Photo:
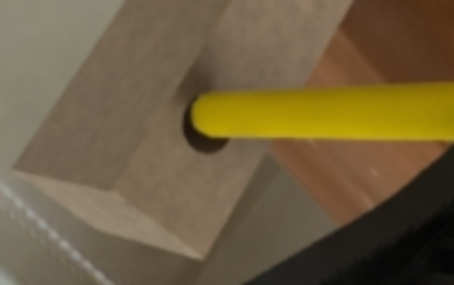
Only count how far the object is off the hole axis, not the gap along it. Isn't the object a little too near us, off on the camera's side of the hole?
Yes
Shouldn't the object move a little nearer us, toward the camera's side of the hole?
No
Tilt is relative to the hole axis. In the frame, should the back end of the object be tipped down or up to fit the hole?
down
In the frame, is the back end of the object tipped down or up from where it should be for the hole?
up
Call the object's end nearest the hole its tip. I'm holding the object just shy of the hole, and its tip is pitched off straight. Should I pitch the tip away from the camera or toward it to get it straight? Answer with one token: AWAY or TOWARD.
AWAY
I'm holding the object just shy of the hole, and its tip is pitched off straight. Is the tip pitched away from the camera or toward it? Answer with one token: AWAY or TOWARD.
TOWARD
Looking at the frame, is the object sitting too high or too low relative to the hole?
Too high
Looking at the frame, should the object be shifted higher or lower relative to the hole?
Lower
